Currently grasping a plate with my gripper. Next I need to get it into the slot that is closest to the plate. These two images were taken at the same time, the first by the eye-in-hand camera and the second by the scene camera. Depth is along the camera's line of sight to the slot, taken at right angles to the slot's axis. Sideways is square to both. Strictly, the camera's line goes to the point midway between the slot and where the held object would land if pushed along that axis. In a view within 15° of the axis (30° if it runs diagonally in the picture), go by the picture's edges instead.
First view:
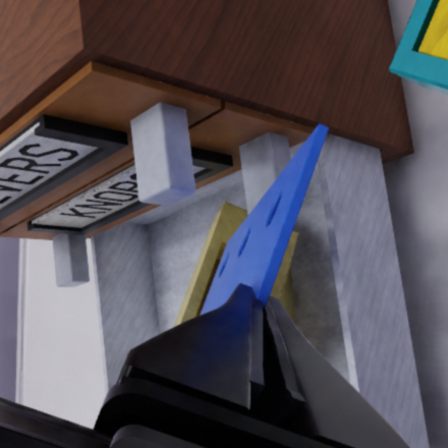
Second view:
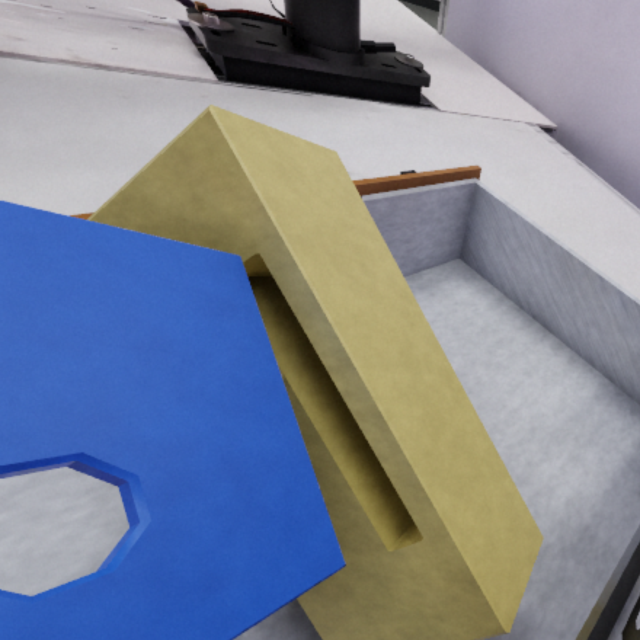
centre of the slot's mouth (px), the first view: (213, 294)
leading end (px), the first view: (211, 293)
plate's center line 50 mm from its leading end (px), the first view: (230, 274)
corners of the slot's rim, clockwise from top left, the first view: (222, 241), (238, 248), (203, 351), (185, 344)
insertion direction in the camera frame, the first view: [-0.29, 0.36, 0.89]
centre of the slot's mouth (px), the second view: (327, 411)
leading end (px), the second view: (285, 406)
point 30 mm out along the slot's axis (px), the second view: (116, 509)
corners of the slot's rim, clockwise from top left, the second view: (225, 275), (258, 251), (424, 539), (388, 552)
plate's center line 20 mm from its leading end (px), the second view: (114, 429)
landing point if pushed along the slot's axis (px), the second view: (325, 390)
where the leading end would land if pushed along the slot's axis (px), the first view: (207, 298)
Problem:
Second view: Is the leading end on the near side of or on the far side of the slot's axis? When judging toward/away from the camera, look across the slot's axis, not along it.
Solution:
near side
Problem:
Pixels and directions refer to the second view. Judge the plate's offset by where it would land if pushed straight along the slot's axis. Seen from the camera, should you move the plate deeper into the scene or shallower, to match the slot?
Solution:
Deeper
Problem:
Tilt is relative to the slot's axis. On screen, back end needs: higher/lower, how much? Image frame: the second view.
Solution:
Lower, 13°
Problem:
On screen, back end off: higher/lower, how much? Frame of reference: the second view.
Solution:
Higher, 13°
